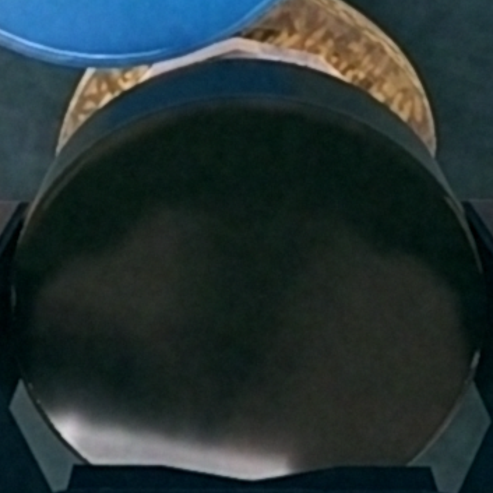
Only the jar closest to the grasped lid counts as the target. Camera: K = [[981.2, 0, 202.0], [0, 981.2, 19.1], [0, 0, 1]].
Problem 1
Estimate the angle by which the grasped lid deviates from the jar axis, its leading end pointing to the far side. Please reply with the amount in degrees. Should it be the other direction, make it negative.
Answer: -9
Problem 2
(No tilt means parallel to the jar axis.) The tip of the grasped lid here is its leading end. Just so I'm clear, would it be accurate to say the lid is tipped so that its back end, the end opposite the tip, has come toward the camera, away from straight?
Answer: No
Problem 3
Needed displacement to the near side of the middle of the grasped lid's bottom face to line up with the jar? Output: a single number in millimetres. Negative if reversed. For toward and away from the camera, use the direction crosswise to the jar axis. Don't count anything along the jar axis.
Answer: 0
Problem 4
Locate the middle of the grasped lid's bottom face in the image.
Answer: x=243, y=258
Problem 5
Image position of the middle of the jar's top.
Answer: x=244, y=221
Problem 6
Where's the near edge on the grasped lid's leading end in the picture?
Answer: x=239, y=55
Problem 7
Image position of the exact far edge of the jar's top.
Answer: x=248, y=385
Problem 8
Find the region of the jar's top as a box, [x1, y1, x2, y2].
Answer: [75, 52, 416, 383]
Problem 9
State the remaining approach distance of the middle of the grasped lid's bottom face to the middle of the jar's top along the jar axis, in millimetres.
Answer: 16 mm
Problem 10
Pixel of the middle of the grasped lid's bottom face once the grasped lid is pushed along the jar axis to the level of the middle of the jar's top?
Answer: x=242, y=224
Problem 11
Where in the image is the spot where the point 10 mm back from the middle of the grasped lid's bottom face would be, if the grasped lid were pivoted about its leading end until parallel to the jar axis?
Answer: x=243, y=283
